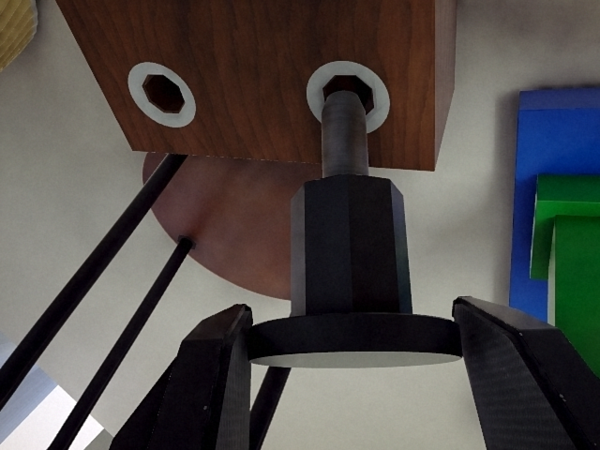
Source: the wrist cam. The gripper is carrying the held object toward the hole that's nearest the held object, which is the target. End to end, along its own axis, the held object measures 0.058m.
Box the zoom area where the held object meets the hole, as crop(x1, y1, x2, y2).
crop(160, 10, 440, 290)
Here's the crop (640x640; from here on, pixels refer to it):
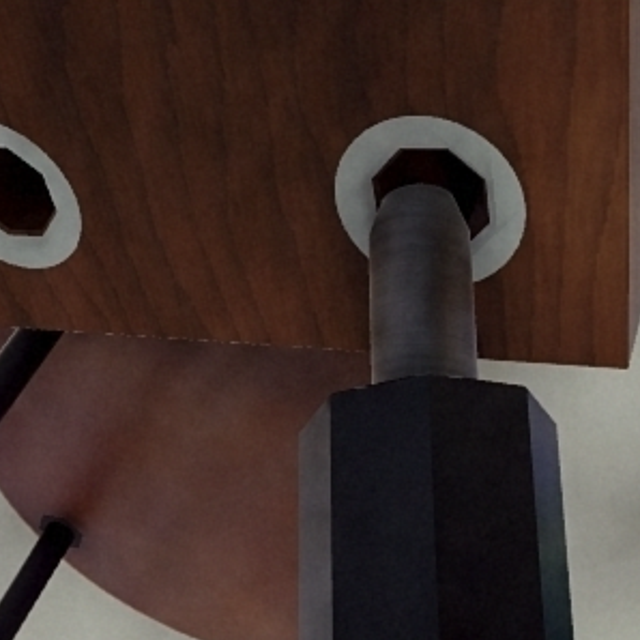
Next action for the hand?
Swing the held object's tail end 24° left and 17° toward the camera, pivoting on its leading end. Shift the held object 1 mm right and 2 mm away from the camera. Then slide it straight in.
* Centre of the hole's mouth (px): (427, 206)
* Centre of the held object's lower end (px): (417, 203)
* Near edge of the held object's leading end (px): (433, 179)
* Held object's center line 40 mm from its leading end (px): (433, 593)
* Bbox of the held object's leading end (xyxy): [376, 178, 459, 225]
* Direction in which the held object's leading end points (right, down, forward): [-0.01, -0.94, 0.33]
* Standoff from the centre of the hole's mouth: 2 mm
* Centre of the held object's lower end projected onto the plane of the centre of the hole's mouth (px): (424, 189)
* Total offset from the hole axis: 2 mm
